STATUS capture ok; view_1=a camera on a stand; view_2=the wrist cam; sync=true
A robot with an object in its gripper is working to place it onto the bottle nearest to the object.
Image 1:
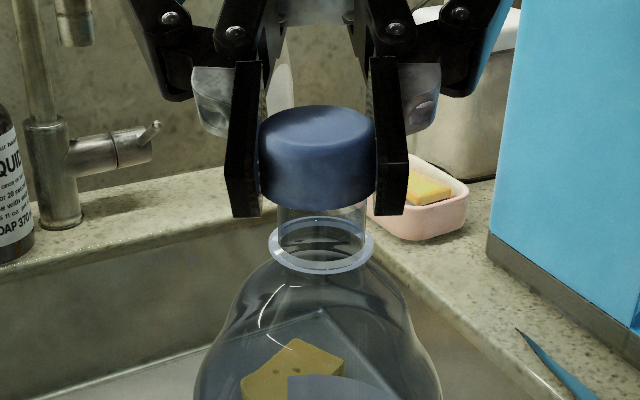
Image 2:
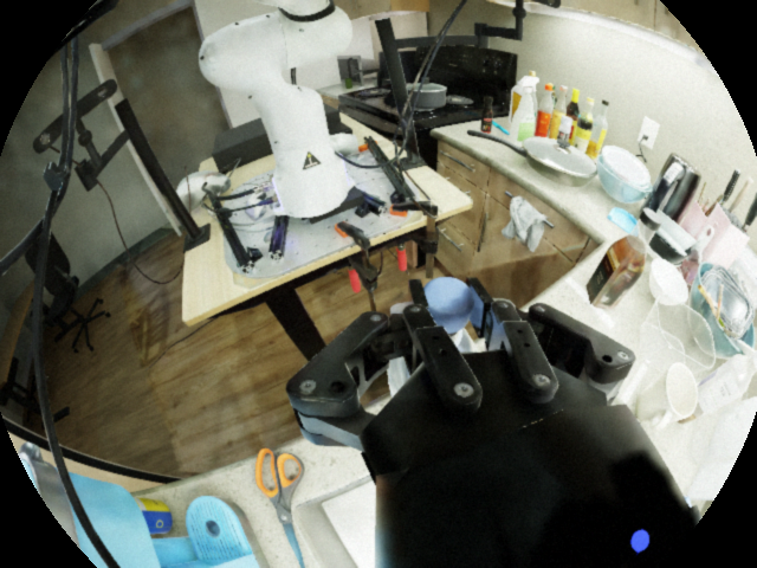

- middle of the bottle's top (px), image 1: (321, 238)
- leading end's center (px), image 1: (318, 180)
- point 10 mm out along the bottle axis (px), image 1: (322, 206)
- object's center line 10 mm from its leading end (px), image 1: (317, 146)
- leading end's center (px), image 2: (444, 311)
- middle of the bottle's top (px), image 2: (440, 331)
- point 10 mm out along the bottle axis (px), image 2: (442, 323)
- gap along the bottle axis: 19.3 mm
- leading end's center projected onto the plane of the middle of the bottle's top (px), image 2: (441, 327)
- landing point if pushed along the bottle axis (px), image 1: (316, 244)
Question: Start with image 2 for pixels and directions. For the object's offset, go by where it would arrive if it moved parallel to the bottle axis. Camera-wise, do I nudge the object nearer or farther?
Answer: nearer
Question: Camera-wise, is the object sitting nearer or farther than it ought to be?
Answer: farther
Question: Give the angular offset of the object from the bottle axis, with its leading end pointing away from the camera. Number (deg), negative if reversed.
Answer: -3
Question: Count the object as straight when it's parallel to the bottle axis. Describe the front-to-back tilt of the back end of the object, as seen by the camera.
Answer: Leaning away from the camera
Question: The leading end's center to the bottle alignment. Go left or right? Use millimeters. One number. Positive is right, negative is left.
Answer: -0.3
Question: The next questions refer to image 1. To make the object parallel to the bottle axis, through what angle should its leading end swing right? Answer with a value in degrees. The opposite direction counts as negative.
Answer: -2
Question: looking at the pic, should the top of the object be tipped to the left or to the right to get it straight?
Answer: right
